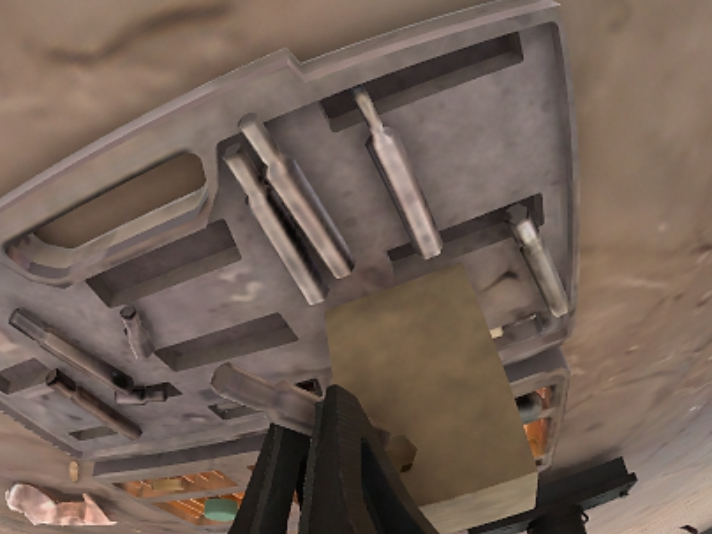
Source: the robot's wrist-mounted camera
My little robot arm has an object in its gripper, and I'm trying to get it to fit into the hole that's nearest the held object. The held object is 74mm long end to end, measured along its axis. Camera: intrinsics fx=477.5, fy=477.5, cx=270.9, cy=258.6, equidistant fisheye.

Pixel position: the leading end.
[377, 439]
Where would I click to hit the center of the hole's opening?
[395, 454]
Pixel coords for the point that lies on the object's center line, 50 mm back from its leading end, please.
[286, 405]
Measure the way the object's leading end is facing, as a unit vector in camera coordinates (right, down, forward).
[0.64, 0.46, 0.62]
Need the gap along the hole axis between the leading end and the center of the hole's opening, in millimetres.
3 mm
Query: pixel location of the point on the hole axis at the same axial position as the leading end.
[393, 451]
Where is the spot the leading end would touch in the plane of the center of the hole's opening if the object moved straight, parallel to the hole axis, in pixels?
[380, 443]
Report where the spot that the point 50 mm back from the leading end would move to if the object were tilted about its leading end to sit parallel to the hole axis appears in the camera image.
[324, 370]
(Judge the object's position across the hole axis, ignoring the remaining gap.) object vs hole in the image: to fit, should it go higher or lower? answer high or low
low
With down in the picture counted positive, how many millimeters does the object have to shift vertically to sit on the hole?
6 mm
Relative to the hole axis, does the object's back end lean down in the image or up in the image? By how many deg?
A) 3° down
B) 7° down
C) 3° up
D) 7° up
B
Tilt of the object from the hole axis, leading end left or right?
Right
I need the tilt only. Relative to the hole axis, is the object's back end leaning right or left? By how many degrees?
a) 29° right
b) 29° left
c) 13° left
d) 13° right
c
